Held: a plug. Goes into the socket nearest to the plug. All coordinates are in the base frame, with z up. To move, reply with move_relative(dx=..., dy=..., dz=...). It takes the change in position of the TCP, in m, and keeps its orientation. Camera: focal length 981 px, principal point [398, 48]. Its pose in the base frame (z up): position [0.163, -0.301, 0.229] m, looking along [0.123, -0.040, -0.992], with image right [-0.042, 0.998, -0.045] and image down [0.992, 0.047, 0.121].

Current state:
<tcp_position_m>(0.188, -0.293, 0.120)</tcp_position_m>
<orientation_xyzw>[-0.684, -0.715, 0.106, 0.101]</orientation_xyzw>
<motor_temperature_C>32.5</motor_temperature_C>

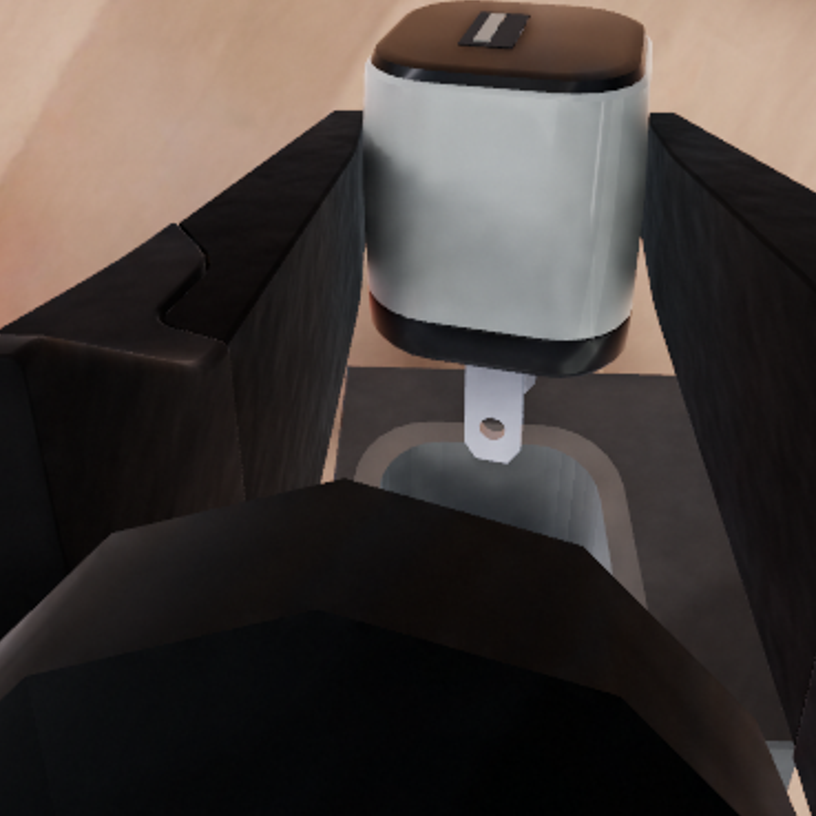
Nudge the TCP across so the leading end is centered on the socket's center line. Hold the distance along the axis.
move_relative(dx=-0.002, dy=0.000, dz=-0.005)

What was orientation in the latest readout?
[-0.684, -0.715, 0.106, 0.101]
